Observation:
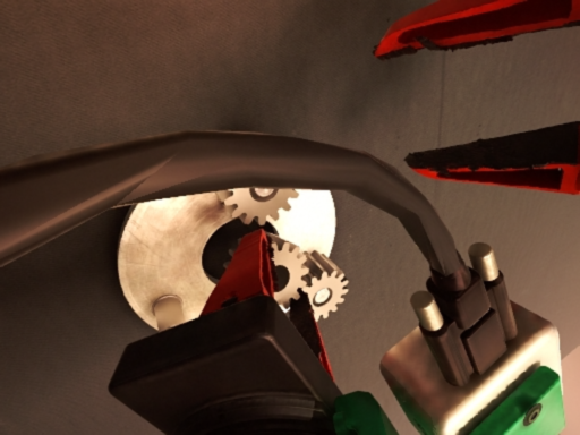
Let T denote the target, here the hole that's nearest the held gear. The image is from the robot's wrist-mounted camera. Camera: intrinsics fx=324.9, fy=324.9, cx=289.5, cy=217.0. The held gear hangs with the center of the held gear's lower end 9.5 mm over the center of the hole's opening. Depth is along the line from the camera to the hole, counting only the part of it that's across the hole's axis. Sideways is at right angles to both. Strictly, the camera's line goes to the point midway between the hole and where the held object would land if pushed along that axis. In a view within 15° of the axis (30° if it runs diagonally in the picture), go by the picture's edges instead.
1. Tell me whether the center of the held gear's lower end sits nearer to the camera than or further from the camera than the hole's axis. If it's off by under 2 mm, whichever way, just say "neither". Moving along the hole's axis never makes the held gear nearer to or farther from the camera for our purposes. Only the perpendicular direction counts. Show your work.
Leading end at (256,264), hole at (243,253)
Gap along the axis ≈ 9.5 mm
Pushed straight in, it lands at (250,256)
Its miss has a component of 6.3 px further from the camera
Scale that way ≈ 1.25 px/mm
Offset = 6.3 / 1.25 = 5.0 mm
Answer: further
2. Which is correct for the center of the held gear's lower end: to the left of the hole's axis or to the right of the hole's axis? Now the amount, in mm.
2.9 mm right
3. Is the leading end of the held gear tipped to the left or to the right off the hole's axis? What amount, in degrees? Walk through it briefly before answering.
Leading end at (256,264)
10 mm back along its center line: (264,269)
If it were straight, that would be at (262,273)
The difference has a component of 3.4 px to the right
At about 1.74 px/mm, that's 3.4 / 1.74 = 2.0 mm
Its rear end leans asin(2.0 / 10) = 12° that way, so its leading end points to the left
Answer: 12° left
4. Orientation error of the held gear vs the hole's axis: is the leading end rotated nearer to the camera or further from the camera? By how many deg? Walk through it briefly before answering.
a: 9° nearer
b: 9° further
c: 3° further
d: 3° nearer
Leading end at (256,264)
10 mm back along its center line: (264,269)
If it were straight, that would be at (262,273)
The difference has a component of 2.0 px nearer to the camera
At about 1.27 px/mm, that's 2.0 / 1.27 = 1.6 mm
Its rear end leans asin(1.6 / 10) = 9° that way, so its leading end points further from the camera
Answer: b
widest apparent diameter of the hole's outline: 83 px
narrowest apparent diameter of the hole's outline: 64 px
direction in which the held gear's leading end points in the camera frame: [-0.54, -0.19, 0.82]
